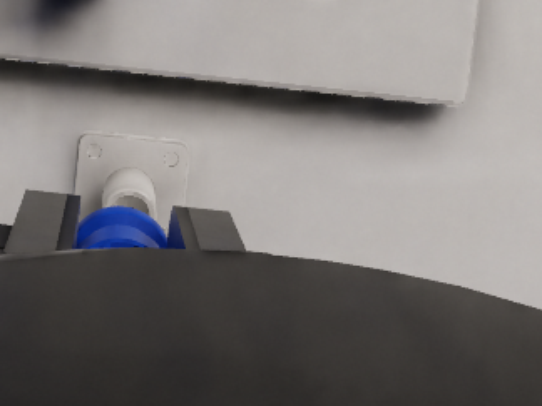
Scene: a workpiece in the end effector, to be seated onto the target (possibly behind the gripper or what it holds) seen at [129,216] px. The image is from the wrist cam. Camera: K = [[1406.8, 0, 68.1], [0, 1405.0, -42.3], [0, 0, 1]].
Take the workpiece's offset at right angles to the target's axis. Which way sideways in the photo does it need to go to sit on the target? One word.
right

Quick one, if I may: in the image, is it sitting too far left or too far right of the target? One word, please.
left

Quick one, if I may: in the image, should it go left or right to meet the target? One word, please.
right

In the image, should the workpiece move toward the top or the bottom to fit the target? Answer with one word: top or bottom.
bottom
